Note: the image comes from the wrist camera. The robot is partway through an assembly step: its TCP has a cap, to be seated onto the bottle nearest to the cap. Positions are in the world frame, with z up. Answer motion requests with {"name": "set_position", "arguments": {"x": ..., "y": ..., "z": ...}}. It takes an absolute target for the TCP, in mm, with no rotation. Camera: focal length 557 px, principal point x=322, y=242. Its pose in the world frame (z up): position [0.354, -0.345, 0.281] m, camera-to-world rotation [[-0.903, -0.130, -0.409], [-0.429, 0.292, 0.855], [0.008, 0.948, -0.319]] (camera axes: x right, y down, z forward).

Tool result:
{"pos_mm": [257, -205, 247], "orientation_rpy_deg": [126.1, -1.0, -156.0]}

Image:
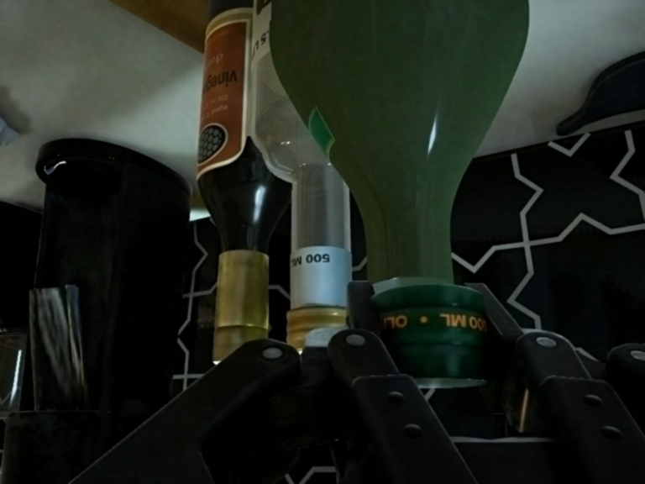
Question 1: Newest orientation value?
[126.1, -1.0, -156.0]

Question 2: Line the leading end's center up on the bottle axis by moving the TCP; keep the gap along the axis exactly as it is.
{"name": "set_position", "arguments": {"x": 254, "y": -194, "z": 247}}

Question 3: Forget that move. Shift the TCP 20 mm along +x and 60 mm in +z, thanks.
{"name": "set_position", "arguments": {"x": 277, "y": -205, "z": 307}}
